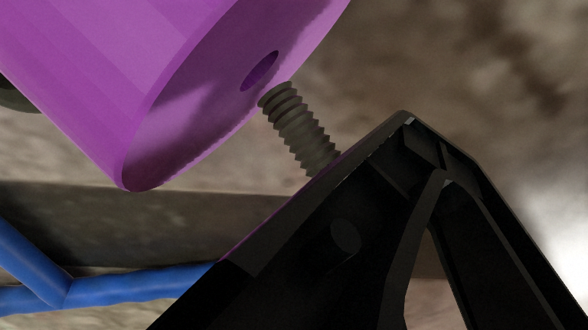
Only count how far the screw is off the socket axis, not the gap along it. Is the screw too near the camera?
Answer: No
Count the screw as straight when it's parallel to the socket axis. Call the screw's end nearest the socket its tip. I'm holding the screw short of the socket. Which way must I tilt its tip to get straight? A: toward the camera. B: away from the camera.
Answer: A
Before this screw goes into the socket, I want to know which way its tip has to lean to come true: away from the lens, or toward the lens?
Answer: Toward the lens
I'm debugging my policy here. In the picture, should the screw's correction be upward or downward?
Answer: Upward
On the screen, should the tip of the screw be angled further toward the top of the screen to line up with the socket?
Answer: No
